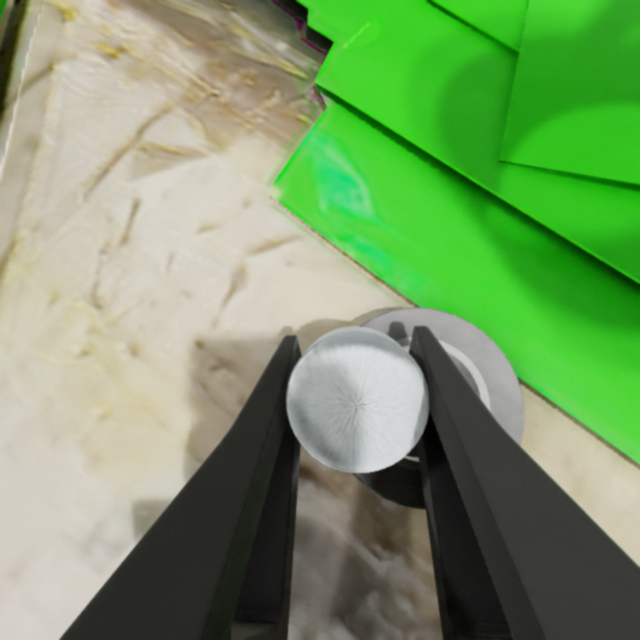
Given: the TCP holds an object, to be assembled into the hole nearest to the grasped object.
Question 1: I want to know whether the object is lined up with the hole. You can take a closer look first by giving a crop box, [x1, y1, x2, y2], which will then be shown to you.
[190, 160, 580, 550]
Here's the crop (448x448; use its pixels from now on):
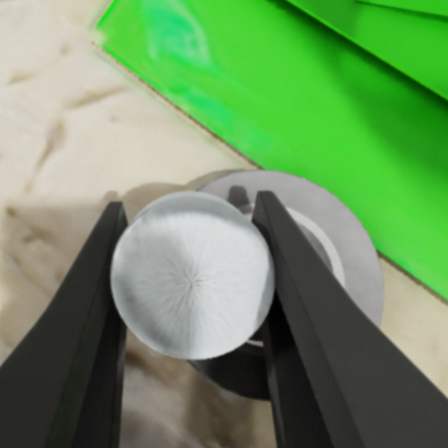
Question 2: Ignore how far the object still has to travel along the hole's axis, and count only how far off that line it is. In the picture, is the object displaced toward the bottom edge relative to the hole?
No
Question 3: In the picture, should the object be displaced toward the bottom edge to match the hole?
Yes
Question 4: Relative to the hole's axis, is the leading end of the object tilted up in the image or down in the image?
up
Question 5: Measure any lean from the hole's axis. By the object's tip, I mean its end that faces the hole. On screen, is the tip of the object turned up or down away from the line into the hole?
up
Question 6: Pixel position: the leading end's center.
[189, 259]
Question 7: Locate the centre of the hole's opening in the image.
[266, 276]
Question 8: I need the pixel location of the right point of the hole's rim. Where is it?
[334, 276]
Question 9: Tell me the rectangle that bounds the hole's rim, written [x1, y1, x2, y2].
[200, 212, 334, 347]
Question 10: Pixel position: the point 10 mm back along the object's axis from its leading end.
[190, 270]
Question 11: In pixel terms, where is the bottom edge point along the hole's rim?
[271, 347]
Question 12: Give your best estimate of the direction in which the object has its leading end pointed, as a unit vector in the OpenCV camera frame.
[0.08, -0.02, 1.00]
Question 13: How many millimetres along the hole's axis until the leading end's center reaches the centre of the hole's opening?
Can't tell exactly from nearly end-on: roughly 2 to 13 mm. A side view would help.
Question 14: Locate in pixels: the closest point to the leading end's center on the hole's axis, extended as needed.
[276, 274]
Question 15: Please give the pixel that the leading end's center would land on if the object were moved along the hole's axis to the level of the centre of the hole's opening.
[188, 262]
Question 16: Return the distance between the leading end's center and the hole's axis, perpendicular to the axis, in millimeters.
19
